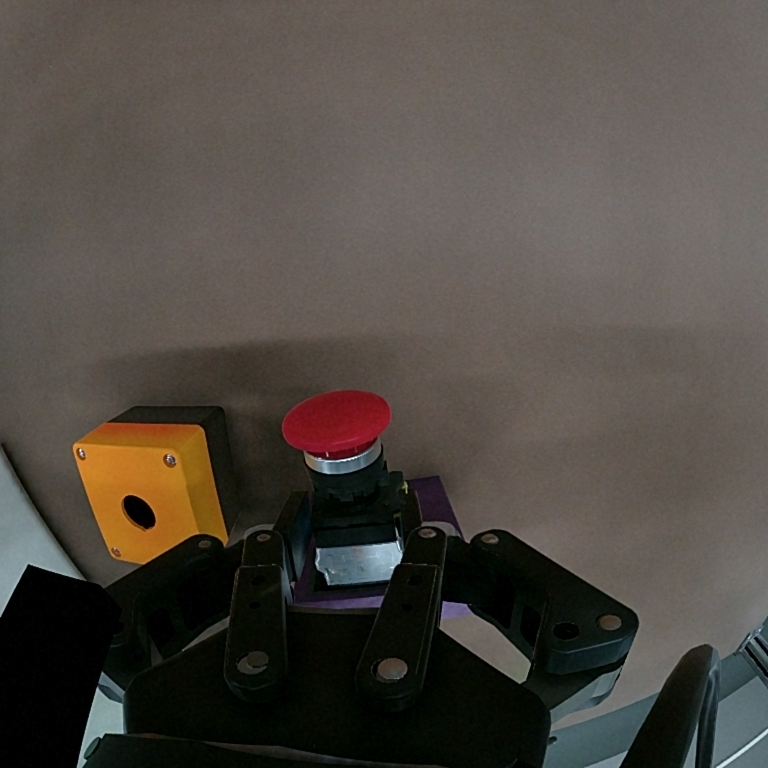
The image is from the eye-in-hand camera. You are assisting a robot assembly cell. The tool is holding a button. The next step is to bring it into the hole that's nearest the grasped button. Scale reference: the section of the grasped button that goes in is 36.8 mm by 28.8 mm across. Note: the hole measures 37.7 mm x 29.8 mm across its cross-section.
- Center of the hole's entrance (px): (356, 565)
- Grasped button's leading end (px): (365, 562)
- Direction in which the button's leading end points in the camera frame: [0.11, 0.92, 0.37]
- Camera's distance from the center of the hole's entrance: 18.3 cm
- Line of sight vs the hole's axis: 48°
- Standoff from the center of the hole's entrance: 2 mm
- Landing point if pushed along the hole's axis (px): (365, 564)

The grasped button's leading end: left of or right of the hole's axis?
Right

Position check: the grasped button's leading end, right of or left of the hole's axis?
Right

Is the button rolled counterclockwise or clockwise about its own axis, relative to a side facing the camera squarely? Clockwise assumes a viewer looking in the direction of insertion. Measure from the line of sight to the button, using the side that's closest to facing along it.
Clockwise

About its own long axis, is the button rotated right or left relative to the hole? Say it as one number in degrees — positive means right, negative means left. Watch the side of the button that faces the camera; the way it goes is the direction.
-1

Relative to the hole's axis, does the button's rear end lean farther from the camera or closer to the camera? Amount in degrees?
Closer, 6°

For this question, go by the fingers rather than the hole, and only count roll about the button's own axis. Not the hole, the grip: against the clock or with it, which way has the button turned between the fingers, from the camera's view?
against
